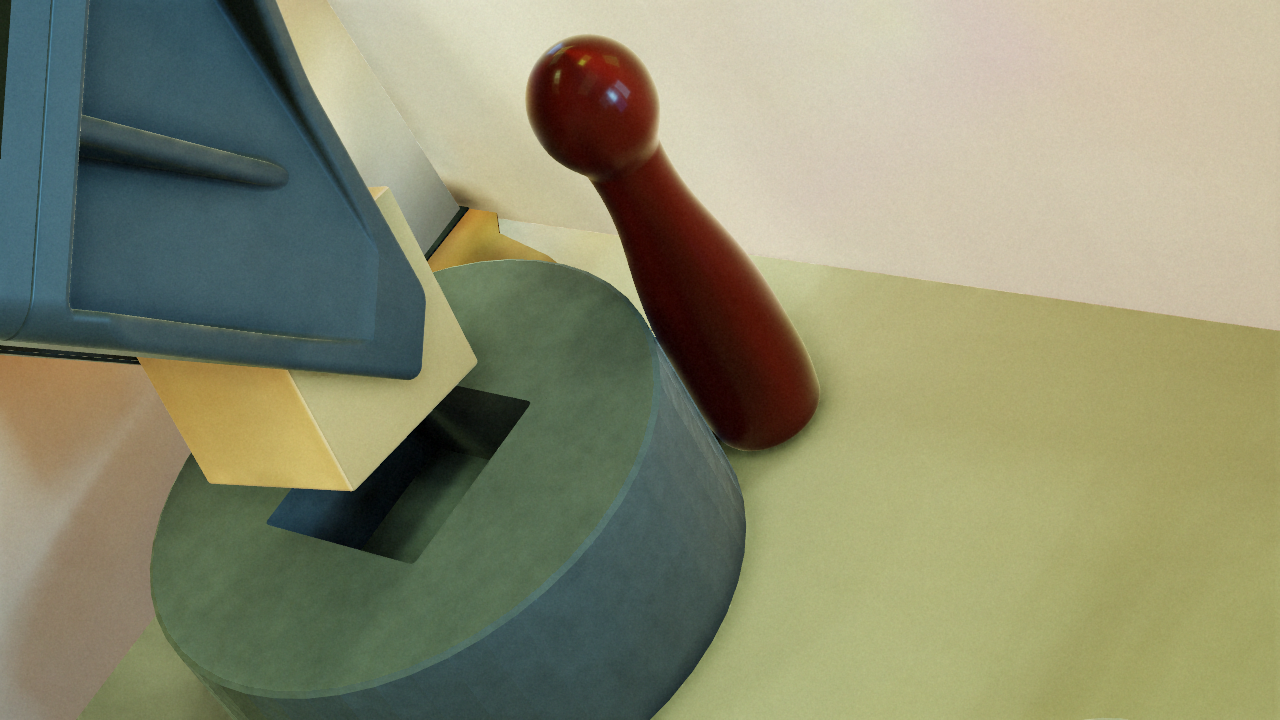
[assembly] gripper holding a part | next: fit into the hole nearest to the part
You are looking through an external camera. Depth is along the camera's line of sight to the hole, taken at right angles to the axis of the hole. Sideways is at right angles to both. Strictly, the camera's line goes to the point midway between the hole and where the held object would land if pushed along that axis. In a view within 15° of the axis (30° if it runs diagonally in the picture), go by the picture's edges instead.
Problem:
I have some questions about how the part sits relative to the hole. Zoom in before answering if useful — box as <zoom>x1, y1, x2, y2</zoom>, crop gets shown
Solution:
<zoom>110, 160, 650, 700</zoom>
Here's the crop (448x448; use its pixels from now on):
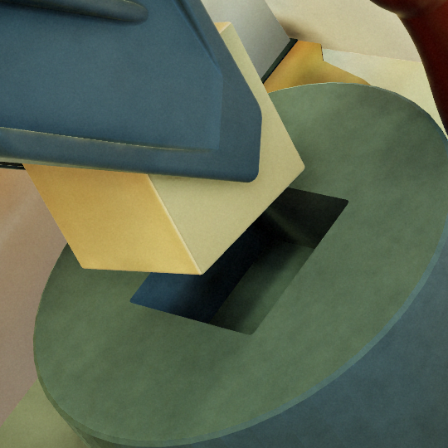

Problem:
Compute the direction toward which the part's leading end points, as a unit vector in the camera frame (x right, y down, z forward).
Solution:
[0.38, 0.81, 0.45]

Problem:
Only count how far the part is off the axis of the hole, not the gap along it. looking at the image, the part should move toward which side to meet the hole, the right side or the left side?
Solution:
the right side

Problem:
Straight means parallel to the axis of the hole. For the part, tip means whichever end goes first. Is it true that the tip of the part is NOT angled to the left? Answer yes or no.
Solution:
no

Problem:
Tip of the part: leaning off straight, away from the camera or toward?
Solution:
Toward

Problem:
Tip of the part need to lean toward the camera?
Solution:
No

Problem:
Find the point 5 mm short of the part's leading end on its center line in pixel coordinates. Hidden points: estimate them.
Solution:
(181, 194)

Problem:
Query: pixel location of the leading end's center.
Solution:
(194, 218)

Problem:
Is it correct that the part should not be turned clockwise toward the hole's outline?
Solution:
No

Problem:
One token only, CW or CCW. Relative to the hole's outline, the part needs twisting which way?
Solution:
CW

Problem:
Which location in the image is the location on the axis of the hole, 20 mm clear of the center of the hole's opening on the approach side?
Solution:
(182, 173)

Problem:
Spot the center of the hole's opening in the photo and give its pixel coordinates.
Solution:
(238, 251)

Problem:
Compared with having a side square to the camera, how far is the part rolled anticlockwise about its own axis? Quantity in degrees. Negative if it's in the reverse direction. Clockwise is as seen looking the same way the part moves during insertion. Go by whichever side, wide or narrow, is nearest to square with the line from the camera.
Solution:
36
